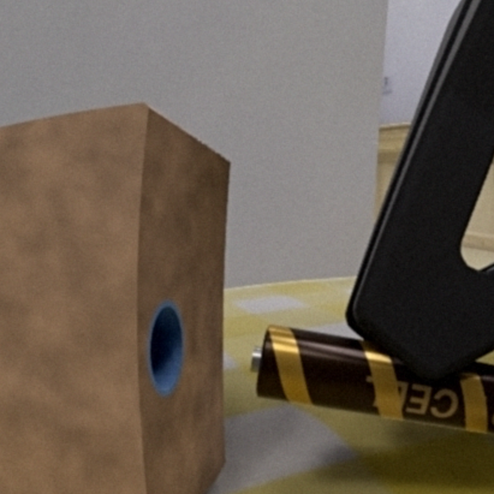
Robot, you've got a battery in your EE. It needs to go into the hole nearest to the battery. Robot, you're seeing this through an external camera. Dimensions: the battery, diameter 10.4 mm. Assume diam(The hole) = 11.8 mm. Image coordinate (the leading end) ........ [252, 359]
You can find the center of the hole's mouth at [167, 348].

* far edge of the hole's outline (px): [182, 348]
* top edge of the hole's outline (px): [169, 306]
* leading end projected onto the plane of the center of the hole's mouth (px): [169, 357]
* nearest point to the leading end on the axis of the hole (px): [251, 350]
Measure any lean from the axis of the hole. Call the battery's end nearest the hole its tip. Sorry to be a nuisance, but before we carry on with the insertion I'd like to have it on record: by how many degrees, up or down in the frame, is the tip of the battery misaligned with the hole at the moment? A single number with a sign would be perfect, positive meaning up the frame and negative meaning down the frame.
+7°
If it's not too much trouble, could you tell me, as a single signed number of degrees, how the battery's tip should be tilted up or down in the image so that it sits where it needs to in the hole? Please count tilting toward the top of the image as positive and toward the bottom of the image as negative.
-7°
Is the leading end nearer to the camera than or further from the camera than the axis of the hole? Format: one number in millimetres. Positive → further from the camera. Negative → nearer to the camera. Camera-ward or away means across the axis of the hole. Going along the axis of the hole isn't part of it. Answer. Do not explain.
1.0
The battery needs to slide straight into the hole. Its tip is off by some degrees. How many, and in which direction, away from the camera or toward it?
11 degrees, toward the camera.
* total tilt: 13°
